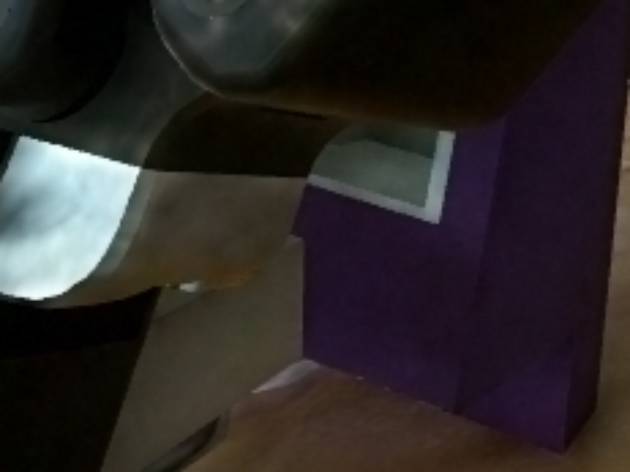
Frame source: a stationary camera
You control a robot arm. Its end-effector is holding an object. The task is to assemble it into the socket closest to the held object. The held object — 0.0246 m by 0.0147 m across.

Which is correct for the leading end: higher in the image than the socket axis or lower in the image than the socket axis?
Lower

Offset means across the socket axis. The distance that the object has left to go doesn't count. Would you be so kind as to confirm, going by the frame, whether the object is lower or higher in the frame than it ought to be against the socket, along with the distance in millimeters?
Lower, 12.7 mm

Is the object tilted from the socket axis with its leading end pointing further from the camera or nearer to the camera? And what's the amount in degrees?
Nearer, 5.1°

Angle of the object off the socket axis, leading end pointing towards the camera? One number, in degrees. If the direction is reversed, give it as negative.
5.1

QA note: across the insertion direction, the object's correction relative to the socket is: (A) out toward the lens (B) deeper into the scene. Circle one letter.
A

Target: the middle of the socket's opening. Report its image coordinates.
(354, 125)

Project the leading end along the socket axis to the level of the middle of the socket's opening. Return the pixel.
(331, 231)

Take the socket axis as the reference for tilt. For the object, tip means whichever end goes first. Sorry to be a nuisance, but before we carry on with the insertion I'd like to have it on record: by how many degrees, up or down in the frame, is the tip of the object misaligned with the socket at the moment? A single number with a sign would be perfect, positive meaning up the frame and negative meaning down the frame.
+9.4°

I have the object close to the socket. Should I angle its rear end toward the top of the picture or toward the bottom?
Top

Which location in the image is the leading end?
(219, 269)

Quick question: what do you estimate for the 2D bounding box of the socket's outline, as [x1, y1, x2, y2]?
[268, 47, 446, 208]

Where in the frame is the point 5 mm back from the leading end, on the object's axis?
(180, 289)

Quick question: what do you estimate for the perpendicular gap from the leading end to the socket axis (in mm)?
14.6 mm
